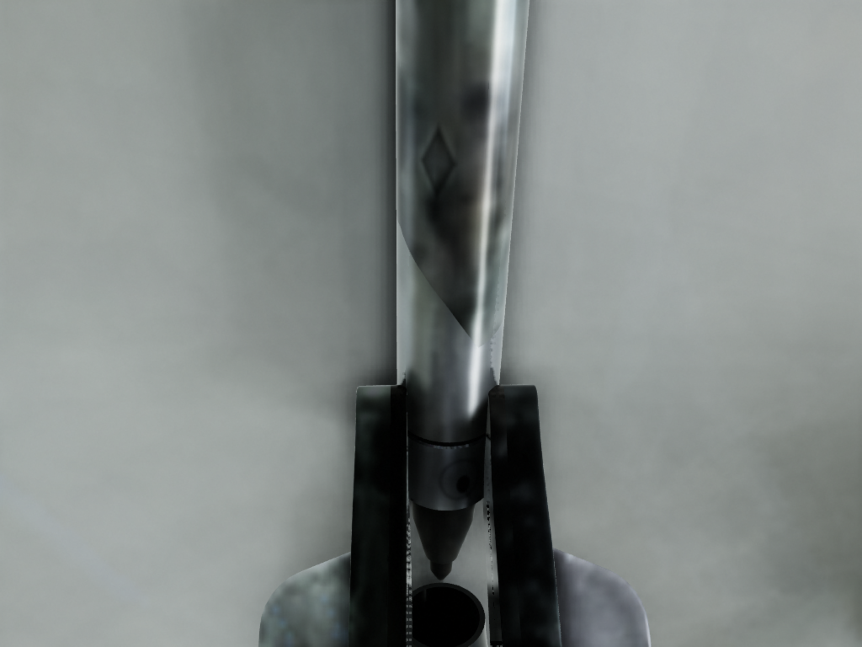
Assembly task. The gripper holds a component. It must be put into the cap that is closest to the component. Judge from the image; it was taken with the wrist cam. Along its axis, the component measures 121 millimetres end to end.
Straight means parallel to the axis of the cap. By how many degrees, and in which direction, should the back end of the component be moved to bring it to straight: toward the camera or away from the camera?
2°, away from the camera
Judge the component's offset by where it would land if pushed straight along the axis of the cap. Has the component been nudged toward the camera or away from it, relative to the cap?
Away from it
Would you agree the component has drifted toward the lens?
No
